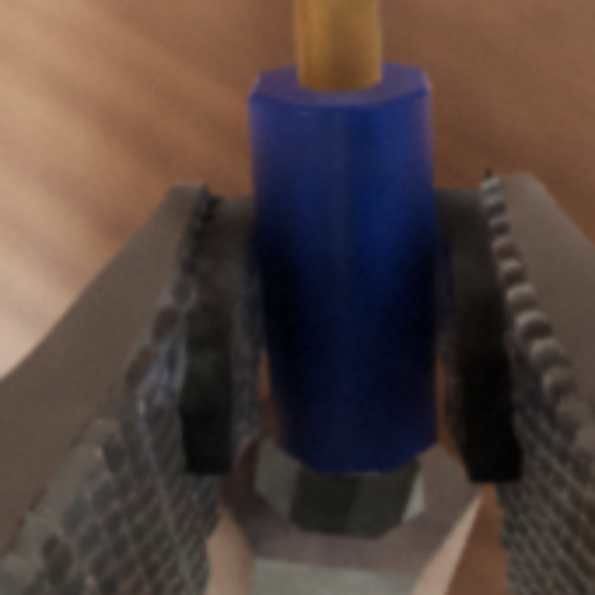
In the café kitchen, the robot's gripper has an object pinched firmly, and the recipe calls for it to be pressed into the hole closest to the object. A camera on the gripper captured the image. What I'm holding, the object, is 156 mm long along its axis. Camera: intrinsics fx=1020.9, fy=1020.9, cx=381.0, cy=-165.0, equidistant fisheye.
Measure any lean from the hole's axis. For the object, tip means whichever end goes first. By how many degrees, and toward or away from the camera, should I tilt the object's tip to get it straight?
6 degrees, away from the camera.
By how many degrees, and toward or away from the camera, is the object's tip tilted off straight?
6 degrees, toward the camera.
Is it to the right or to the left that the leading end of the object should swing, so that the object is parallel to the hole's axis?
left
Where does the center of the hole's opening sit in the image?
(340, 476)
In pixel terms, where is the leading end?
(356, 432)
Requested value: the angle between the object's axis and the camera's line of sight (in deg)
55
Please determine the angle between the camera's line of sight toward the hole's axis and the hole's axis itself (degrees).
45
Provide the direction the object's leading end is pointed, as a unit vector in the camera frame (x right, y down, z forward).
[0.03, 1.00, 0.03]
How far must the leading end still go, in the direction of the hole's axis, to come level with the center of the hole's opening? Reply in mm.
6.3 mm
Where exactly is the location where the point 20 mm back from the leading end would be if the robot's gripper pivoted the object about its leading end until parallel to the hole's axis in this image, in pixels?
(396, 269)
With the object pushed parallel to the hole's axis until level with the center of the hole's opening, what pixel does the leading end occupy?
(345, 475)
